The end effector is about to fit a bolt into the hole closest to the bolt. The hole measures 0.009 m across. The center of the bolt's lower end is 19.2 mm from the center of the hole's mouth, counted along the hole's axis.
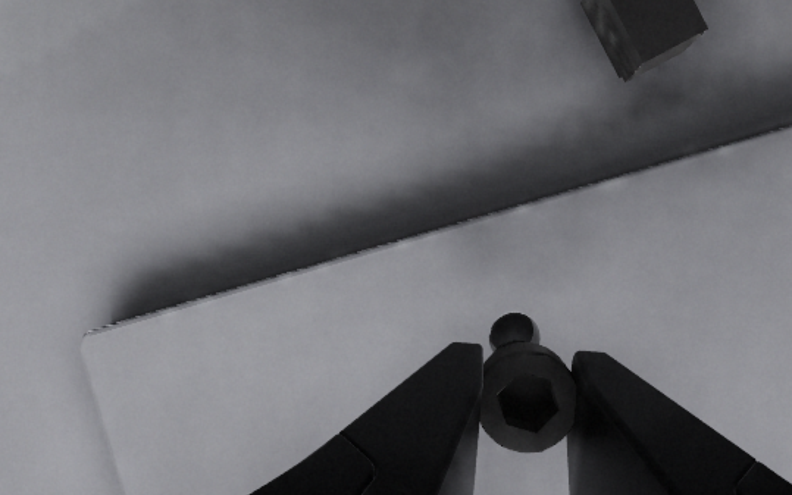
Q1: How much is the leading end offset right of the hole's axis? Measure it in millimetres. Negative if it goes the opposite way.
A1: -1.0

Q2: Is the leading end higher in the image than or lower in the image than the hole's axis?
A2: Lower

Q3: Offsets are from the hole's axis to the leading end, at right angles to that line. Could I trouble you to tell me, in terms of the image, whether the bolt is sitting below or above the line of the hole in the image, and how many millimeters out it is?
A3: Below, 2.4 mm

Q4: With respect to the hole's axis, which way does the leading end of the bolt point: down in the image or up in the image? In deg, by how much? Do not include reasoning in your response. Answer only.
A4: Up, 1°

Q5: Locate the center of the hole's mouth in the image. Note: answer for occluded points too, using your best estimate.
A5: (514, 337)

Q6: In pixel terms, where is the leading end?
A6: (515, 365)

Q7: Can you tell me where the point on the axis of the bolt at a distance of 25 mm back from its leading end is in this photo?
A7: (526, 397)

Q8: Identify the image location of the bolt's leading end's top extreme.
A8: (515, 339)

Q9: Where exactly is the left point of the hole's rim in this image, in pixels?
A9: (489, 337)

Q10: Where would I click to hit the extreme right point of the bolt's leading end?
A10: (541, 365)

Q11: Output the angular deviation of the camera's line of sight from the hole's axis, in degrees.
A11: 7°

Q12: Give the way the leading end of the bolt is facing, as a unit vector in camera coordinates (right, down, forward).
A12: [-0.03, -0.04, 1.00]

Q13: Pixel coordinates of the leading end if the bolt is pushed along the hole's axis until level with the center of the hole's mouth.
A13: (509, 351)

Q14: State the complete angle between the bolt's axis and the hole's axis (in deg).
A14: 1°
